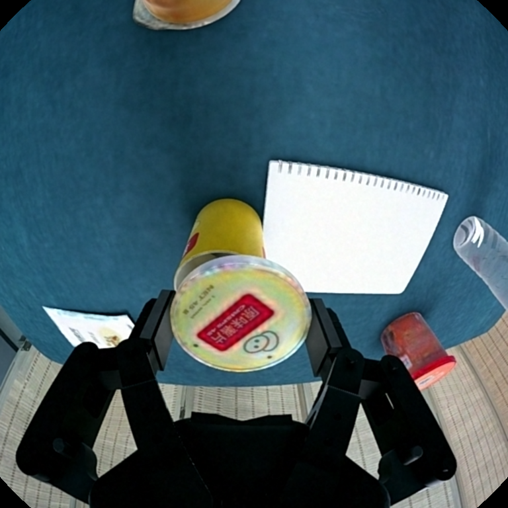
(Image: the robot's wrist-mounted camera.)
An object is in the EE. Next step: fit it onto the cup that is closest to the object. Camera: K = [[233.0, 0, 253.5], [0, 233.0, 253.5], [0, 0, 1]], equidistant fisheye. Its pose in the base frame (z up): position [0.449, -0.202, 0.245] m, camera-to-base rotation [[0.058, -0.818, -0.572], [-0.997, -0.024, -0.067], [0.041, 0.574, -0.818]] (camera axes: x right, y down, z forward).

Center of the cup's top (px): (222, 291)
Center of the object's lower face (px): (240, 317)
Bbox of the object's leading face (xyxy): [174, 254, 307, 360]
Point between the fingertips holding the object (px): (241, 308)
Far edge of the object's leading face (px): (237, 360)
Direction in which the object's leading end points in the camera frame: [-0.06, -0.40, 0.92]
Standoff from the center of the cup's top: 35.8 mm
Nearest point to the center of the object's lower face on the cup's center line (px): (218, 334)
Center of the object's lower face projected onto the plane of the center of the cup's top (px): (240, 273)
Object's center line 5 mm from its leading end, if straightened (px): (240, 324)
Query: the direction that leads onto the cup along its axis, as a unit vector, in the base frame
[0.00, 0.00, -1.00]
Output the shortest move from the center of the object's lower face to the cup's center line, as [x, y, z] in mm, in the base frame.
[-16.4, 12.4, 0.0]
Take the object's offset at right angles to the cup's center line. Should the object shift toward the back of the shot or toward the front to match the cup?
Toward the back
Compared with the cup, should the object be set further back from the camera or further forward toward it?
Further back
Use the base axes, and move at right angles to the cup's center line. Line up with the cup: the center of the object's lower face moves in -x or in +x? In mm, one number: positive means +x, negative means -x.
-16.4
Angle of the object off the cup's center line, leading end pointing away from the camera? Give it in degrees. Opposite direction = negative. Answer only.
12
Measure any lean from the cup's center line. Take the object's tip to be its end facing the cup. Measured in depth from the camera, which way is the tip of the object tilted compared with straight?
Away from the camera
